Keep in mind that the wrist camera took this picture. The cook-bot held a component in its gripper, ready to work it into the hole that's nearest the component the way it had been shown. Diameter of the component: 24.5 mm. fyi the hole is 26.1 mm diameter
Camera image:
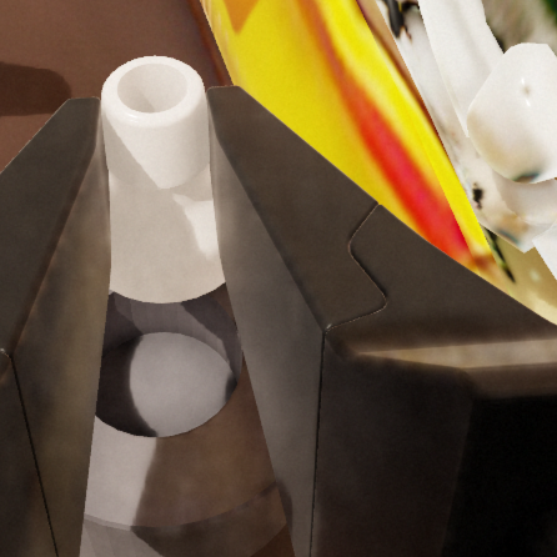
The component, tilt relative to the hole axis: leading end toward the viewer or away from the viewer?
toward

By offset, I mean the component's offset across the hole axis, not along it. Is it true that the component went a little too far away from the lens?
Yes

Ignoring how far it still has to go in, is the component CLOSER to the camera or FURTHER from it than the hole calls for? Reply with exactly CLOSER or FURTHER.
FURTHER

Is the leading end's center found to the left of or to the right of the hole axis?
right

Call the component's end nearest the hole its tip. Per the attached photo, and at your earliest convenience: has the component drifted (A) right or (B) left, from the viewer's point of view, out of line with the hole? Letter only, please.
A

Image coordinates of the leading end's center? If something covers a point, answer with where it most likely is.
[164, 231]

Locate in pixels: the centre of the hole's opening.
[155, 354]

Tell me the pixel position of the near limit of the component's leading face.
[173, 305]

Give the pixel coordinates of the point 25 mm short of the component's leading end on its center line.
[154, 107]

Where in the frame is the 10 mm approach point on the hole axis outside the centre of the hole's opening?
[151, 321]

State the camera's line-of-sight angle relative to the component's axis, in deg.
37 degrees

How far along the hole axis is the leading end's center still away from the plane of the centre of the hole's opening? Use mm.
20 mm

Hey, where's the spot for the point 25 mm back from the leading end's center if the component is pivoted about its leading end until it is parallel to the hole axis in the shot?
[154, 111]

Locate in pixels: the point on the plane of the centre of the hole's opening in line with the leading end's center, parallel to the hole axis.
[171, 303]
